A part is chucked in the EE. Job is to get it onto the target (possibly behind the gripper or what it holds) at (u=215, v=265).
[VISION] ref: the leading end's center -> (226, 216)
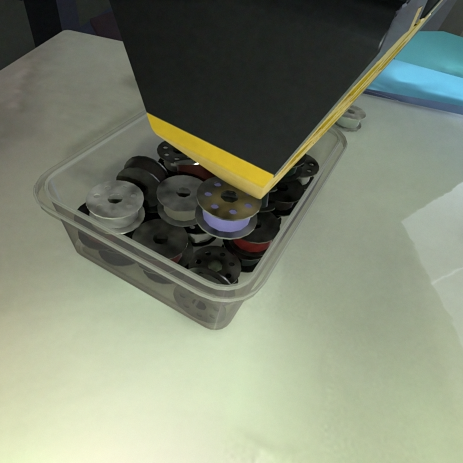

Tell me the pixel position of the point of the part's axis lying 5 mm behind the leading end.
(228, 205)
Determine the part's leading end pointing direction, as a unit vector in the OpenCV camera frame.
[-0.13, 0.68, 0.72]
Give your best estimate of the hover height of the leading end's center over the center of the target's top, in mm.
29.2
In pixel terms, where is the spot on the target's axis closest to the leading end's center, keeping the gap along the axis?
(222, 213)
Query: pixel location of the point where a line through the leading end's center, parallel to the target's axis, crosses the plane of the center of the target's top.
(217, 268)
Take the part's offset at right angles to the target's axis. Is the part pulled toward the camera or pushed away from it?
pulled
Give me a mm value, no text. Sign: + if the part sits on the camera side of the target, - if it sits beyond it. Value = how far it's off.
1.0
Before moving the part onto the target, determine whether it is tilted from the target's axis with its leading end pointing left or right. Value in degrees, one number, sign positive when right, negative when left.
-0.3
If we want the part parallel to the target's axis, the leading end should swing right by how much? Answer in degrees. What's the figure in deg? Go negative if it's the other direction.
+0.3
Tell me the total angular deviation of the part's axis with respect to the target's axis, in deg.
0.8
